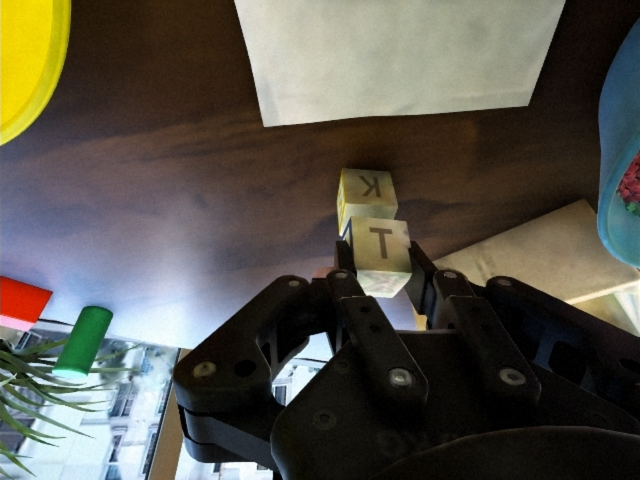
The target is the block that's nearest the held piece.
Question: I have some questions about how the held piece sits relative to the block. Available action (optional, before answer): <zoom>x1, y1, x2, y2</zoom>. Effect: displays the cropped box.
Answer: <zoom>310, 180, 440, 310</zoom>
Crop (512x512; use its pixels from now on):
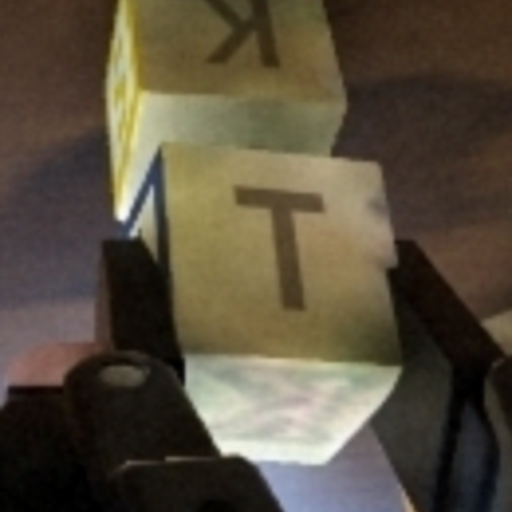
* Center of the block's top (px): x=226, y=167
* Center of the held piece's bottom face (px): x=236, y=212
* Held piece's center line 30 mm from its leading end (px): x=258, y=410
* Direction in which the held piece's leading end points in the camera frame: [-0.01, -0.84, 0.54]
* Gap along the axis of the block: 10 mm
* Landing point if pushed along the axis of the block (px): x=229, y=156
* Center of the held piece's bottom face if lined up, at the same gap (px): x=233, y=223
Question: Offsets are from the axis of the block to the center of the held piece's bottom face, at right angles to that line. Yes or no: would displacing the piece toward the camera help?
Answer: No
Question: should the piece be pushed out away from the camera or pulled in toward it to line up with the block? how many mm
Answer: pushed out away from the camera, 2 mm
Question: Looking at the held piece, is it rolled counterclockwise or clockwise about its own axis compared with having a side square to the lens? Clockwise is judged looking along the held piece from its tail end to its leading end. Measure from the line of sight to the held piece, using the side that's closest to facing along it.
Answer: Clockwise
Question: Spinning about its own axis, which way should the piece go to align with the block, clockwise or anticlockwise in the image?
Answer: It should go anticlockwise.
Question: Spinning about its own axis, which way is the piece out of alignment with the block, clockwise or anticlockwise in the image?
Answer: It's out clockwise.
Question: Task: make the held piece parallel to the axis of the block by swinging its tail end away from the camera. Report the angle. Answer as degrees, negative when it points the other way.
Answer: -5
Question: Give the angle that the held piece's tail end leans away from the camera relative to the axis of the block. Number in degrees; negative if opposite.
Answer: 5
